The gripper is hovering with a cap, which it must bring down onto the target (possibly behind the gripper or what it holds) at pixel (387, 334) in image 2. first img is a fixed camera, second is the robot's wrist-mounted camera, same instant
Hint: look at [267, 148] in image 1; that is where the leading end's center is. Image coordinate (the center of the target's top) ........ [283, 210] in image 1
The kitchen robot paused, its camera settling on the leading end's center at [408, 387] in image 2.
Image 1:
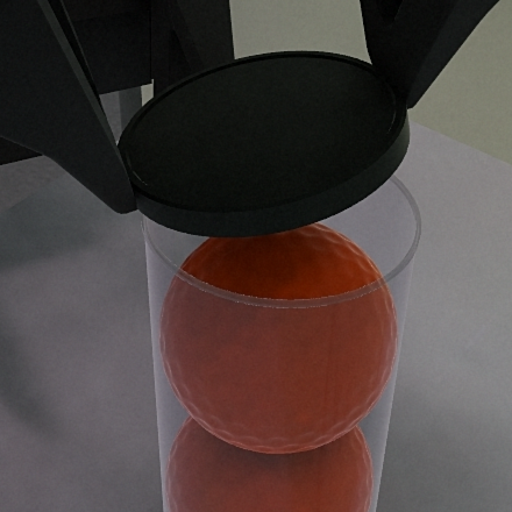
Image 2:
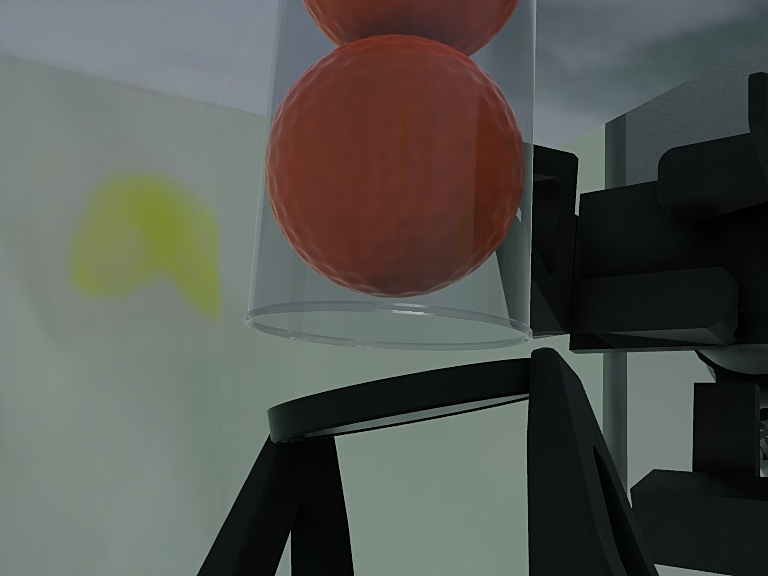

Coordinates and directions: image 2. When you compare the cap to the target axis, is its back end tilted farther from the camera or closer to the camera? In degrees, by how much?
1.4 degrees closer

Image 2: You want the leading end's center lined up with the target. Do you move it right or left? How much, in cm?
0.39 cm left

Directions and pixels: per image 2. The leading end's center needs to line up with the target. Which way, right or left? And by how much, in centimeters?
0.39 cm left

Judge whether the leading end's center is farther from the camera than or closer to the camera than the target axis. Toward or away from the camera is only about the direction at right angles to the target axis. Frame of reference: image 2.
Farther

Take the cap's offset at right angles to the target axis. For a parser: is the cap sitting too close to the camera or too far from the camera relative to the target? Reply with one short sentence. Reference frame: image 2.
It is too far from the camera.
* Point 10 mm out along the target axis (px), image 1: [285, 159]
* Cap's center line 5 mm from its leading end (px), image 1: [261, 122]
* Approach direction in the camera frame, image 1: [-0.12, 0.73, 0.67]
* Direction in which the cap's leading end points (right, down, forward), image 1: [0.12, 0.73, 0.68]
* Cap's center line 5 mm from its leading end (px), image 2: [413, 417]
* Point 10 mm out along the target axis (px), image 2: [384, 396]
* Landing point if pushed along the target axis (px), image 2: [410, 339]
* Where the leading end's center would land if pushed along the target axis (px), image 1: [266, 189]

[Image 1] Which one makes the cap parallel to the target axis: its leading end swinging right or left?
Left

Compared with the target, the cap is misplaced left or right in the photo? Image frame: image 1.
Left

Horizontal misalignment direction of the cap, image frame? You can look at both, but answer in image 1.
left
